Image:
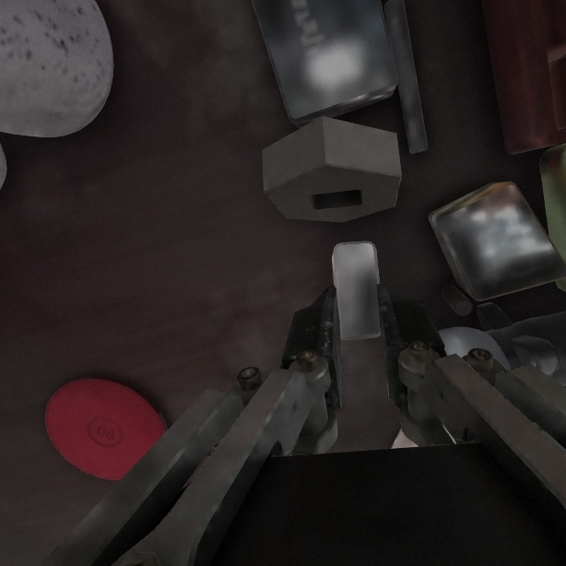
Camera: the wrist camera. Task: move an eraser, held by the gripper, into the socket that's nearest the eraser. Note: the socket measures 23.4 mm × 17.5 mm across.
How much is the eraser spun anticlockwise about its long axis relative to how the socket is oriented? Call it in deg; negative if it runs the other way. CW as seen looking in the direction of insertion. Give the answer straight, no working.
-10.1

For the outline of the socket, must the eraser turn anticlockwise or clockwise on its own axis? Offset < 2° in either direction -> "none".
anticlockwise

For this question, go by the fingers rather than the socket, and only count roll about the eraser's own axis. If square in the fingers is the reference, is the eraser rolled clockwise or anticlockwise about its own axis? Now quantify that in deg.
clockwise, 7.7°

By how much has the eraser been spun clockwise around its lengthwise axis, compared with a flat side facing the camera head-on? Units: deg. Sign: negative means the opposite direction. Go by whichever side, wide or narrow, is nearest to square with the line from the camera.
8.0

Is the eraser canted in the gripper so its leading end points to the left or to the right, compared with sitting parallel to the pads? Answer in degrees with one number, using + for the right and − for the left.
0.2

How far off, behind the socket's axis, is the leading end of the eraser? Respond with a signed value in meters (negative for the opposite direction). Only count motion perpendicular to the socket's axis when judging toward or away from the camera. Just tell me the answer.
0.0039

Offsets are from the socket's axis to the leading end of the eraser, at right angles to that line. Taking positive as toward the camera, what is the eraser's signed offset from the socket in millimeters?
-3.9 mm

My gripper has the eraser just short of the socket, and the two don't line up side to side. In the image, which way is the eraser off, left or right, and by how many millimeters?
Right, 5.8 mm

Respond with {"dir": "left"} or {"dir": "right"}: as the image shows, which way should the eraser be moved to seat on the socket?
{"dir": "left"}
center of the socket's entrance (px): (336, 200)
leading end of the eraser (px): (352, 244)
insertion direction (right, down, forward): [-0.08, -0.98, 0.16]
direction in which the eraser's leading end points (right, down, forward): [-0.08, -0.98, 0.18]
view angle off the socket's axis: 67.3°
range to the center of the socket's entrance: 14.4 cm
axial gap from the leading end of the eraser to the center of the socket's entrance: 0.0203 m
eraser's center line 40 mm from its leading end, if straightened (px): (360, 334)
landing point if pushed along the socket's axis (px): (349, 202)
